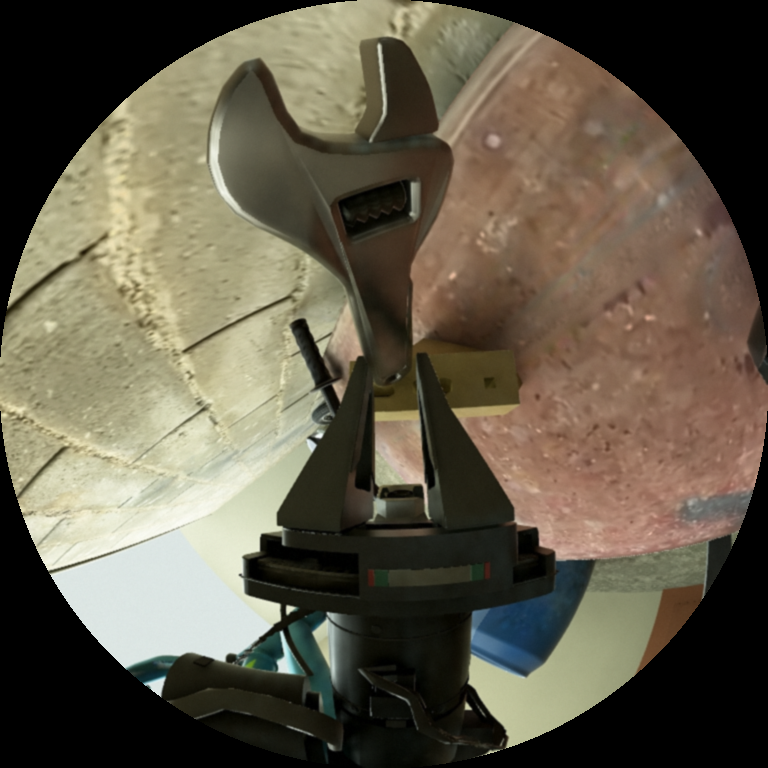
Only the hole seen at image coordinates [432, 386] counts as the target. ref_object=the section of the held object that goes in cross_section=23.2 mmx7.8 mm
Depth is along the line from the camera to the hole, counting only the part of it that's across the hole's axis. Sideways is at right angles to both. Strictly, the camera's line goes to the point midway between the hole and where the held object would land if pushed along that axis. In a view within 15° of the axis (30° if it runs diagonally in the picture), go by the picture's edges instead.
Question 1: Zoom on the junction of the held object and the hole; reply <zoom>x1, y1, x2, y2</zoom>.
<zoom>280, 270, 480, 470</zoom>
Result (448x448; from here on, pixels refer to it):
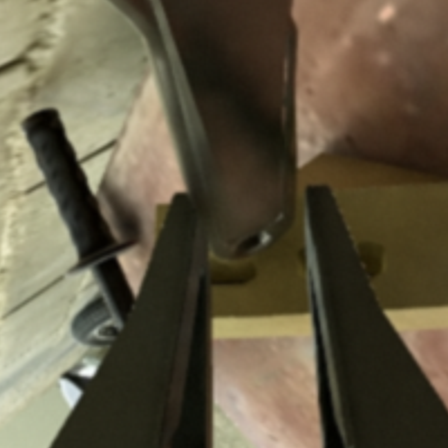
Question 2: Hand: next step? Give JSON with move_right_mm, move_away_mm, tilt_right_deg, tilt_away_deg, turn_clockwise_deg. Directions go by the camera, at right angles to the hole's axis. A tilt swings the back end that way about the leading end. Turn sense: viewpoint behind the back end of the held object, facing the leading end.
{"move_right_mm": 20.7, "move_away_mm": -10.6, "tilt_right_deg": -8, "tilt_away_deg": 1, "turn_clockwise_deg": 25}
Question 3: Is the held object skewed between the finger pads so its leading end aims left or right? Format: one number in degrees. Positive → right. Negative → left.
-1
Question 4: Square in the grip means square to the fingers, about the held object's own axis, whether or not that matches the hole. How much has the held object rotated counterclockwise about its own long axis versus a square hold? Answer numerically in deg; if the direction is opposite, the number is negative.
23
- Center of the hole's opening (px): [341, 260]
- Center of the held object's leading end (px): [253, 244]
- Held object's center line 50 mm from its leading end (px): [242, 166]
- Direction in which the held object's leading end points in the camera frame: [0.08, 0.28, 0.96]
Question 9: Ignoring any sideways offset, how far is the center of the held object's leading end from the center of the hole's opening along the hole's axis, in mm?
Unclear from nearly end-on: about 3 to 21 mm. A look from the side would settle it.
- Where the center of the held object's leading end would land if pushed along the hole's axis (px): [261, 256]
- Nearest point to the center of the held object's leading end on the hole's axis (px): [339, 249]
